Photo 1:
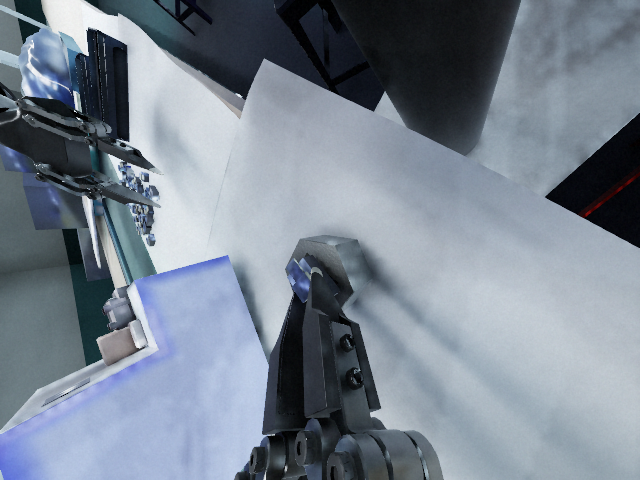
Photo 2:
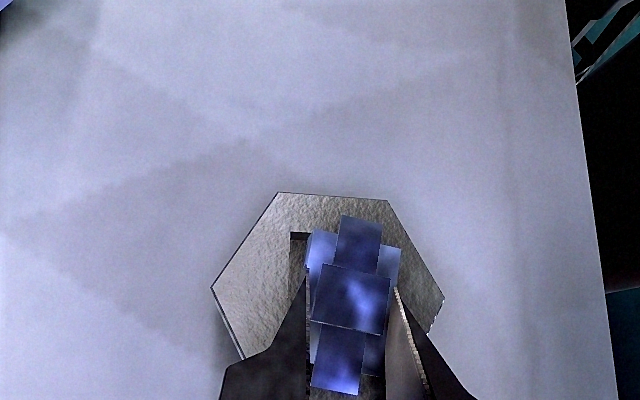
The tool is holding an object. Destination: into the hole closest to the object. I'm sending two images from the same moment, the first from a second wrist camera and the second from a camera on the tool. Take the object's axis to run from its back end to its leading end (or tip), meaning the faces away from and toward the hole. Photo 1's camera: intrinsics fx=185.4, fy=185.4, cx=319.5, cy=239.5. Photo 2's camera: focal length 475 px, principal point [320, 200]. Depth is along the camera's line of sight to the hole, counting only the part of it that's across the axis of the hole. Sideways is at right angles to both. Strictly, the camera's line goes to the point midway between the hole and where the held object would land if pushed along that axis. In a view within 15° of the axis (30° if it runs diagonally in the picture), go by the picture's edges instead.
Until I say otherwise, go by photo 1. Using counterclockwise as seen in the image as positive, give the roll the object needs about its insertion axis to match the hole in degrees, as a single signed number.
9
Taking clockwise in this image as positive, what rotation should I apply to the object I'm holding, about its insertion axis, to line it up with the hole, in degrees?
-9°
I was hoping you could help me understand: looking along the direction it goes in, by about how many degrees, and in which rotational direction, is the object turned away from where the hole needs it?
9° clockwise
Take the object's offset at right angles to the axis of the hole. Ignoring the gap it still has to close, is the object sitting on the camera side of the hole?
Yes
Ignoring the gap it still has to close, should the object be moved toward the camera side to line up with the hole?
No
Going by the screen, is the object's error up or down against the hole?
The error is down on the screen.
